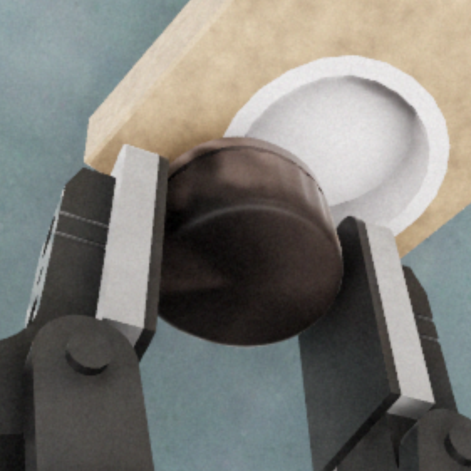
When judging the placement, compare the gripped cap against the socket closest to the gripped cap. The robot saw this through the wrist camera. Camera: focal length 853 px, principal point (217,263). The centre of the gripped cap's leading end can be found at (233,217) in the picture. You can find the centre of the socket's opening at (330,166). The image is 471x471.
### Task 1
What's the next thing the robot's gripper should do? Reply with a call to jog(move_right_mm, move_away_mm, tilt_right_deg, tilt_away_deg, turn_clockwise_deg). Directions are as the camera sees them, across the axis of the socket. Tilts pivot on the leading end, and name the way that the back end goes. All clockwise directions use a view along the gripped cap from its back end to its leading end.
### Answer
jog(17.2, -2.9, -1, 1, 0)
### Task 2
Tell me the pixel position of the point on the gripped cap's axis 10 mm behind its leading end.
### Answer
(237,255)
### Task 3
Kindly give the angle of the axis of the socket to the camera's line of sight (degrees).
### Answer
36°
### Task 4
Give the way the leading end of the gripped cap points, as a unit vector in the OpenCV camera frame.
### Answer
[-0.06, -0.64, 0.77]
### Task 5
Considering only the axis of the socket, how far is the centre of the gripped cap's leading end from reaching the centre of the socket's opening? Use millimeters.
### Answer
5.0 mm
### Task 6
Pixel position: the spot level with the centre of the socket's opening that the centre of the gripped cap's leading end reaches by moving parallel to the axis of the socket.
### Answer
(231,199)
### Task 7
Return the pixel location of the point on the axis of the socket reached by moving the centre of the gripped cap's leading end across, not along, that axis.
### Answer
(335,184)
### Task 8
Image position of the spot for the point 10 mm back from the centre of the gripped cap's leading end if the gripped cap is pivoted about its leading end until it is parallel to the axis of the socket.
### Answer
(237,256)
